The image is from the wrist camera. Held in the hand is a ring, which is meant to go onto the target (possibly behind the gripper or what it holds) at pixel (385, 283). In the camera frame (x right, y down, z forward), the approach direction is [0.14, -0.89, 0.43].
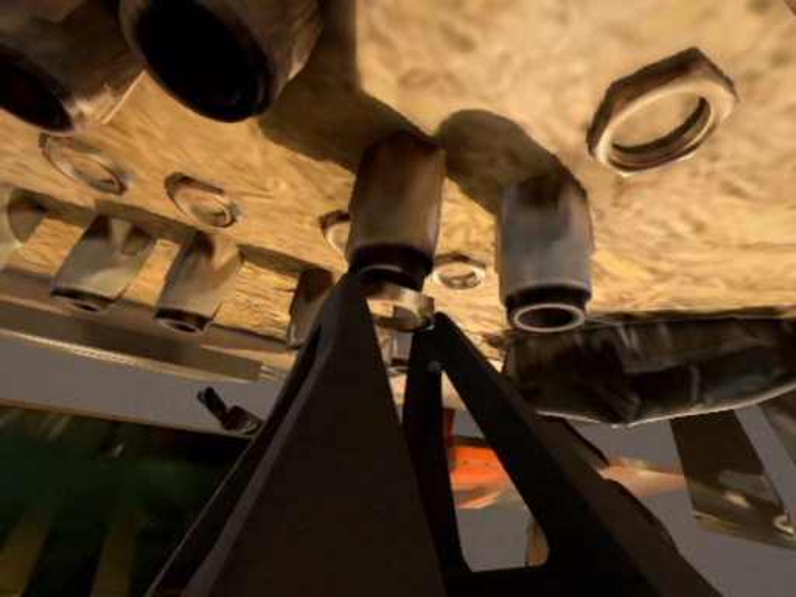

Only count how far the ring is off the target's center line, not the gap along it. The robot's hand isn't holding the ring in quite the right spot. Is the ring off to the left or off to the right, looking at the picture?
It's off to the right.
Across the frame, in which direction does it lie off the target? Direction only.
right
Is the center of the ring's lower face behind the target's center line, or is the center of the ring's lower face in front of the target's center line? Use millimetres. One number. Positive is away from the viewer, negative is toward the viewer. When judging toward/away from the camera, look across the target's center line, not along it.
7.5
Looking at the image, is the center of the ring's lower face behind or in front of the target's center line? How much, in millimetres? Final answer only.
behind, 7.5 mm
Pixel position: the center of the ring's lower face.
(390, 304)
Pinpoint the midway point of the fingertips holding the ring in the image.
(387, 306)
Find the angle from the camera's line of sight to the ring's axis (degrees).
67°
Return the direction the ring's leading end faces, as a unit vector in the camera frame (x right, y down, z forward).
[0.15, -0.89, 0.42]
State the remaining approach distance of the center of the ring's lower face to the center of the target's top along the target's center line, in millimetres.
2.8 mm
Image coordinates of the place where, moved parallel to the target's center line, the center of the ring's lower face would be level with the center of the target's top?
(392, 296)
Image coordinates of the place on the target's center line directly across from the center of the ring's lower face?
(383, 292)
